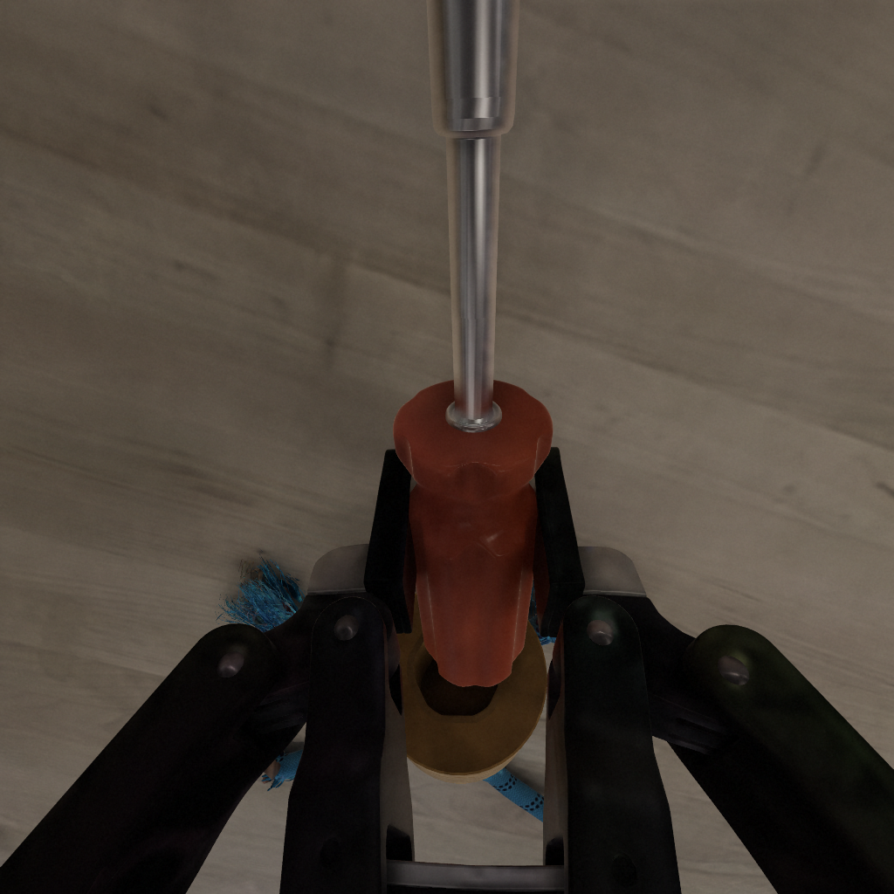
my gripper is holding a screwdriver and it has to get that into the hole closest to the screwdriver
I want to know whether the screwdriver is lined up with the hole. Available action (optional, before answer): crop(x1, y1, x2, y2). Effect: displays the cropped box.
crop(200, 330, 740, 870)
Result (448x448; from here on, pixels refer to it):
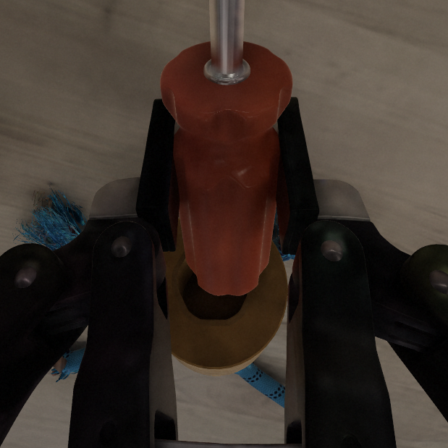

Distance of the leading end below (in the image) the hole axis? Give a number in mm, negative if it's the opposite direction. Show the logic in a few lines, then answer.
Leading end at (227, 259), hole at (213, 278)
Gap along the axis ≈ 23.6 mm
Pushed straight in, it lands at (226, 276)
Its miss has a component of 2.0 px toward the top of the picture
Scale that way ≈ 2.6 px/mm
Offset = 2.0 / 2.6 = 0.8 mm
=> -0.8

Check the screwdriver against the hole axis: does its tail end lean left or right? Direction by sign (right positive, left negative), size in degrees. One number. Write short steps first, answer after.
Leading end at (227, 259)
50 mm back along its center line: (226, 171)
If it were straight, that would be at (229, 203)
The difference has a component of 1.5 px left
At about 3.67 px/mm, that's 1.5 / 3.67 = 0.4 mm
Its tail end leans asin(0.4 / 50) = 0° that way
=> 0

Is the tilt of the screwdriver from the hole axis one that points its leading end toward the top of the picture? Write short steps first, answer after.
Leading end at (227, 259)
50 mm back along its center line: (226, 171)
If it were straight, that would be at (229, 203)
The difference has a component of 33.7 px toward the top of the picture
At about 3.4 px/mm, that's 33.7 / 3.4 = 9.9 mm
Its tail end leans asin(9.9 / 50) = 11° that way, so its leading end points toward the bottom of the picture
=> No

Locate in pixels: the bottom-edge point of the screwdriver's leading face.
(228, 298)

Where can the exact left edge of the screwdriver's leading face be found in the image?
(191, 260)

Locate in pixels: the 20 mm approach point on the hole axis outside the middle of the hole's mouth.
(213, 265)

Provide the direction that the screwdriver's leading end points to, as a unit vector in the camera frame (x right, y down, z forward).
[0.04, 0.77, 0.63]
